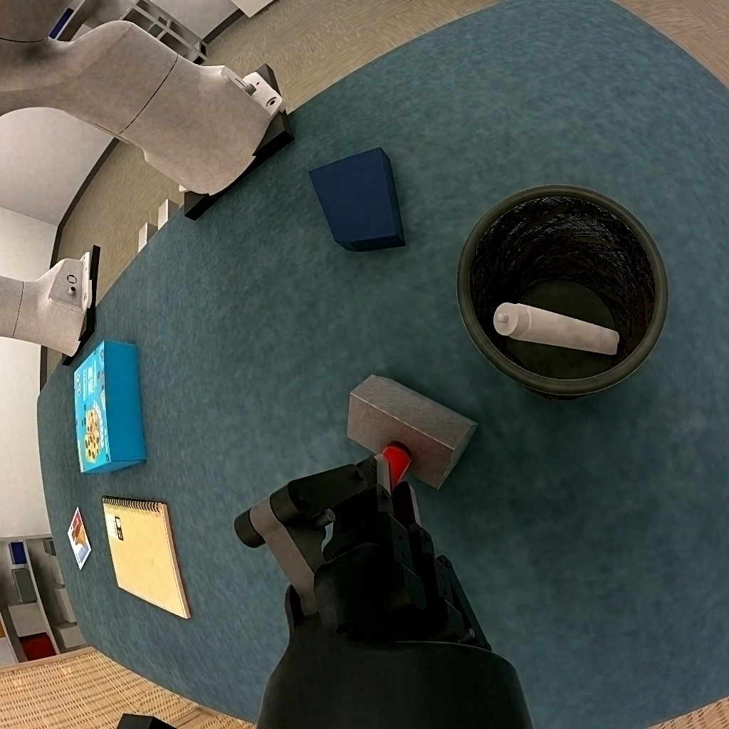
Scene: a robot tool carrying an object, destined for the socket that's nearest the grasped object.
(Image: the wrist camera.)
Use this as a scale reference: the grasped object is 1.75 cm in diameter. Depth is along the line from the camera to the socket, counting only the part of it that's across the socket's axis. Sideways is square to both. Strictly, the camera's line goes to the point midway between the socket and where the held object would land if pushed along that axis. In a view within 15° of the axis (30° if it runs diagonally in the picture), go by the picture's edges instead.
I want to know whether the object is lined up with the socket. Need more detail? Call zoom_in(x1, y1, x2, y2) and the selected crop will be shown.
zoom_in(320, 410, 420, 510)
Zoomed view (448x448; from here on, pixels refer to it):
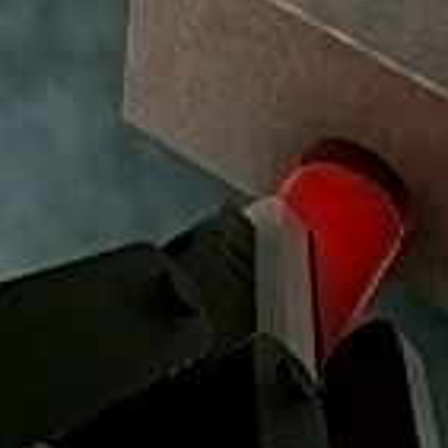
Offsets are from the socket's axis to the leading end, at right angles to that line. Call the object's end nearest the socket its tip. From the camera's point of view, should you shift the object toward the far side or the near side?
The near side
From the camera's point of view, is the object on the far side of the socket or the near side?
The far side
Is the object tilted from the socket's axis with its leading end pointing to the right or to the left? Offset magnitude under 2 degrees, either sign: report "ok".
Left
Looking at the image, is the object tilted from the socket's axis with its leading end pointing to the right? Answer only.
No
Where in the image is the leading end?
[346, 207]
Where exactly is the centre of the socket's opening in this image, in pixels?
[356, 190]
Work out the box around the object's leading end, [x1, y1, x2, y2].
[290, 159, 404, 254]
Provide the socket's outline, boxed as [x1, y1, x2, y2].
[300, 137, 414, 242]
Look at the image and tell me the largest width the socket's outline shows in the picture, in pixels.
133
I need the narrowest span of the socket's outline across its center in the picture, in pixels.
80
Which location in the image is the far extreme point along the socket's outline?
[331, 220]
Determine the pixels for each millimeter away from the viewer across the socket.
4.4
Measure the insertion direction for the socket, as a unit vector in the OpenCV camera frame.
[0.58, -0.45, 0.68]
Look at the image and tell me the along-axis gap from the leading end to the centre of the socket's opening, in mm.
2.0
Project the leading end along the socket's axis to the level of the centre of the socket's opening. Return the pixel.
[354, 198]
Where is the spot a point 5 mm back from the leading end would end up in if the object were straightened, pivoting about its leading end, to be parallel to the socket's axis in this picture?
[327, 230]
